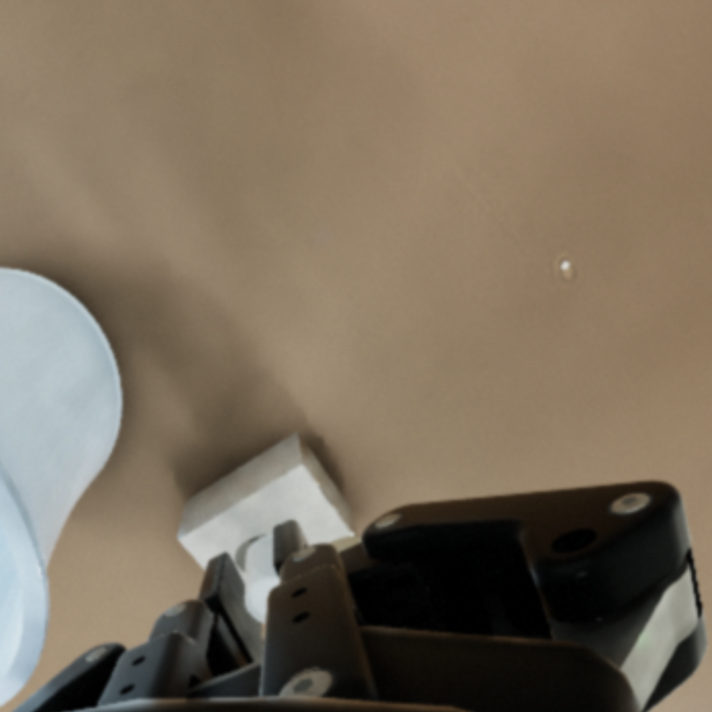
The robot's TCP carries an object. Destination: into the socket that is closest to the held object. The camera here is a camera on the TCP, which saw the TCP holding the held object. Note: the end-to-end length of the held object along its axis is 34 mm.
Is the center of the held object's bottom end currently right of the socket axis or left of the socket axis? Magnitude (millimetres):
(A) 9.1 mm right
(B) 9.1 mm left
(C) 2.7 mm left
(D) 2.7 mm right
D
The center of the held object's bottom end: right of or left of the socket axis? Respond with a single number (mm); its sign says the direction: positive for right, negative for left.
2.7
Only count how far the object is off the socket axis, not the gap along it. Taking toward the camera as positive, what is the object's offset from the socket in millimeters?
1.9 mm
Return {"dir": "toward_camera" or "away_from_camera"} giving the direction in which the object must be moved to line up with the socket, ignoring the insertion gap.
{"dir": "away_from_camera"}
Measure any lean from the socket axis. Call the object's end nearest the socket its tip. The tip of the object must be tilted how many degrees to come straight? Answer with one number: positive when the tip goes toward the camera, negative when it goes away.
+15°
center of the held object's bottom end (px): (272, 558)
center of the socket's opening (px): (263, 558)
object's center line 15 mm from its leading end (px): (273, 575)
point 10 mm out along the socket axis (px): (264, 576)
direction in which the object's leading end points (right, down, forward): [-0.13, -0.21, 0.97]
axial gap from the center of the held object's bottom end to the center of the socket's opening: 2.9 mm
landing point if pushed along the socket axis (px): (272, 552)
